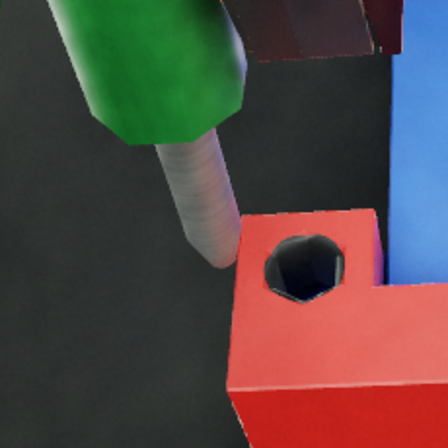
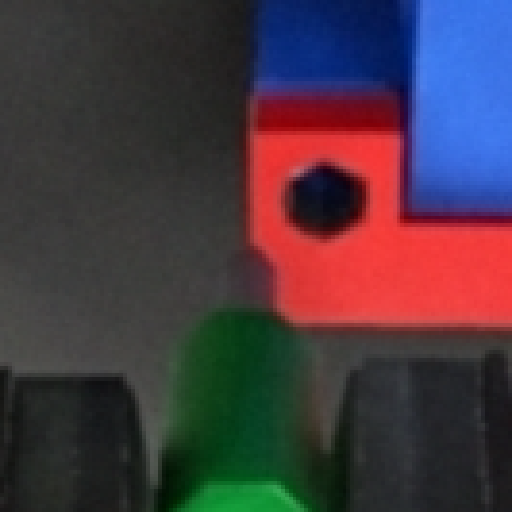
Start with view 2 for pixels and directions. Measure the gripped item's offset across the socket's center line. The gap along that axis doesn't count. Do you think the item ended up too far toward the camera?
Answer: No

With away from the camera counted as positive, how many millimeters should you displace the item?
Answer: -3 mm

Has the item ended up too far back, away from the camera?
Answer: Yes

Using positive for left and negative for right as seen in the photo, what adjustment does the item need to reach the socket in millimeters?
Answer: -8 mm

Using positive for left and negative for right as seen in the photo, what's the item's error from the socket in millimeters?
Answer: +8 mm

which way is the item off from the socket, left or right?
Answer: left

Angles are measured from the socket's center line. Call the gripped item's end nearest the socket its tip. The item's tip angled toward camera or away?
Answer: away

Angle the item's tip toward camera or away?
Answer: toward

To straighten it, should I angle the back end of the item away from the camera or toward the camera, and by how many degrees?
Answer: Away from the camera, 3.8 degrees
